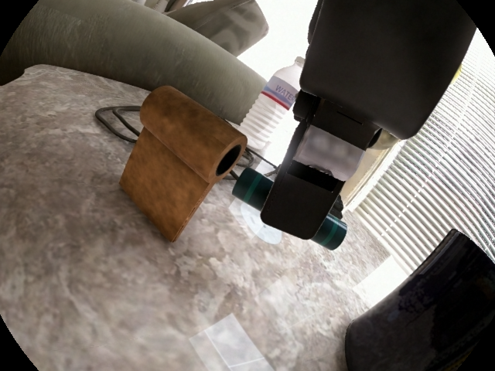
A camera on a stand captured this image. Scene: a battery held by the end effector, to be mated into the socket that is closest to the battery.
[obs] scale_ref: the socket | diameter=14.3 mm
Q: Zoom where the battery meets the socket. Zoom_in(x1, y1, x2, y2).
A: zoom_in(170, 100, 360, 290)
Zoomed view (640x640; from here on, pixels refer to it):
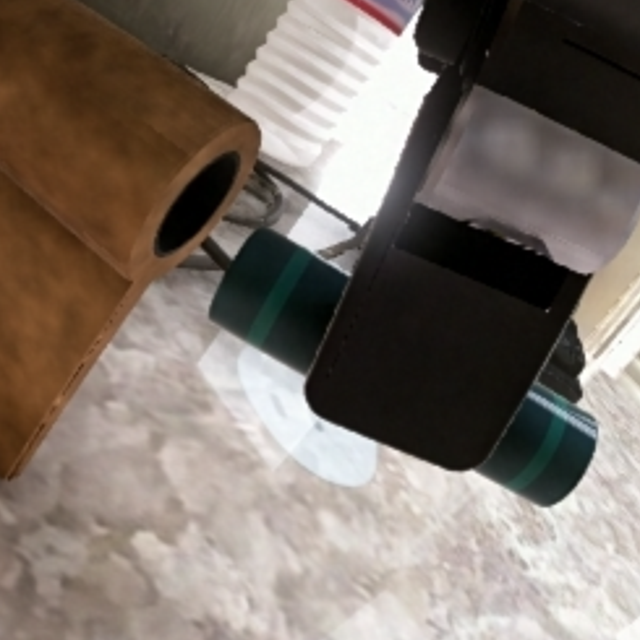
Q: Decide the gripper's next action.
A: Swing the battery's tail end 9 degrees toward the bottom of the picture and 4 degrees nearer to the camera, pivoting on its leading end. Shift the battery 4 mm toward the top of the picture and 2 mm nearer to the camera. Then guide it straight in.
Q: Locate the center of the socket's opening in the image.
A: [198, 205]
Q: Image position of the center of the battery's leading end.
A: [231, 270]
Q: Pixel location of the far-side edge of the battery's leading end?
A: [237, 274]
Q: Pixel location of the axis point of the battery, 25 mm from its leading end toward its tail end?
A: [410, 372]
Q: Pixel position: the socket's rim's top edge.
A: [235, 159]
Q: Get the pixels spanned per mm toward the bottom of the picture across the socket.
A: 8.2
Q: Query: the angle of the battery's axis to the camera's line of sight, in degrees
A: 82 degrees
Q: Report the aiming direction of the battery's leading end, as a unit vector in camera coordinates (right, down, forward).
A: [-0.86, -0.50, 0.08]
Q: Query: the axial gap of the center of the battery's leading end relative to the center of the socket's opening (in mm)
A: 8 mm
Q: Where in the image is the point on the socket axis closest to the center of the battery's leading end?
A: [248, 244]
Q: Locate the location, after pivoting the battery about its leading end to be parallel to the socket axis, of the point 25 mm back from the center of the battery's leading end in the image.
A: [394, 400]
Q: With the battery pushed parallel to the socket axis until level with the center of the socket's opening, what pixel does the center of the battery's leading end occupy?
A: [183, 231]
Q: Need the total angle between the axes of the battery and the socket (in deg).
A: 10 degrees
